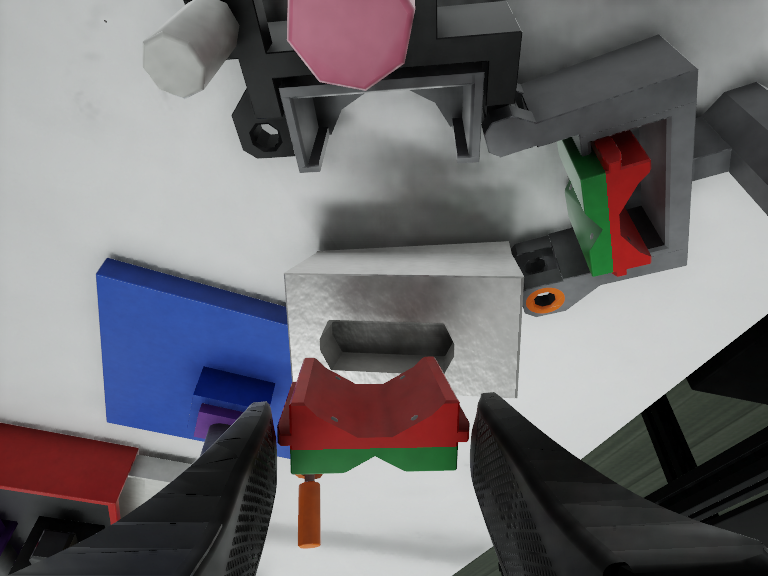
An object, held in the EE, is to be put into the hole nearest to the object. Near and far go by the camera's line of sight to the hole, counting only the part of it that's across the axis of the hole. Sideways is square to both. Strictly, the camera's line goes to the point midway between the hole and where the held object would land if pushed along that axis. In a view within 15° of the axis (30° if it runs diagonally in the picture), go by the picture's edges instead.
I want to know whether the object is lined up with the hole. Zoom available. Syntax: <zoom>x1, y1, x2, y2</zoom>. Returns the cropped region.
<zoom>250, 250, 530, 530</zoom>
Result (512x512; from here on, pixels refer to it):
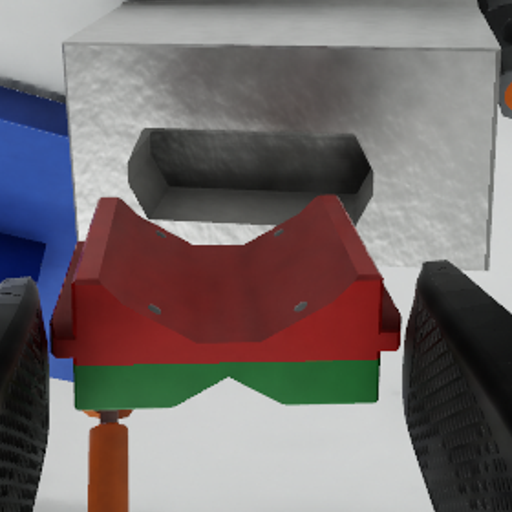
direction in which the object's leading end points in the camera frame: [-0.07, -0.17, 0.98]
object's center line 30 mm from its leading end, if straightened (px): [180, 340]
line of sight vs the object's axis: 21°
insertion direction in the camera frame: [0.16, -0.25, 0.95]
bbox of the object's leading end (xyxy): [82, 193, 353, 299]

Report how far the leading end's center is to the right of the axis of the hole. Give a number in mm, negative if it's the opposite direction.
-0.1

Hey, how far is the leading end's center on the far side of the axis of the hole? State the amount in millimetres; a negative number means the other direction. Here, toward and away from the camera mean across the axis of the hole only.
4.0

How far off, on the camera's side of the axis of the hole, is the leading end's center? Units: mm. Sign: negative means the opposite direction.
-4.0
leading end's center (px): [219, 246]

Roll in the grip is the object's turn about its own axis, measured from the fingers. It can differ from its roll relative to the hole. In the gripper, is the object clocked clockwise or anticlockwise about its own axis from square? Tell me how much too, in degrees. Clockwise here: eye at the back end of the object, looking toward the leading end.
clockwise, 1°
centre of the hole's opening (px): [247, 178]
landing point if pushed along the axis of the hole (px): [240, 195]

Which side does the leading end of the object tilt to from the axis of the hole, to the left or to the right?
left

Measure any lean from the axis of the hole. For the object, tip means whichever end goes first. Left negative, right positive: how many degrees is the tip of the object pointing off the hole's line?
-10°

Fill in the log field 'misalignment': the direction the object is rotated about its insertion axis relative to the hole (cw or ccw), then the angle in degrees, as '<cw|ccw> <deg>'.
cw 2

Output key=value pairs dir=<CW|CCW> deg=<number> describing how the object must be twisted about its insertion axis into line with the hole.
dir=CCW deg=2

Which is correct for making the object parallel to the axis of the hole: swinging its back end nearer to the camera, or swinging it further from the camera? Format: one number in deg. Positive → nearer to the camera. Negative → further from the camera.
-9

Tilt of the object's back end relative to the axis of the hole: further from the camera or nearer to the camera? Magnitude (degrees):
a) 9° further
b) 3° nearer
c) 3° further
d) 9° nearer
d
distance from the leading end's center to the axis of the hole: 4.0 mm
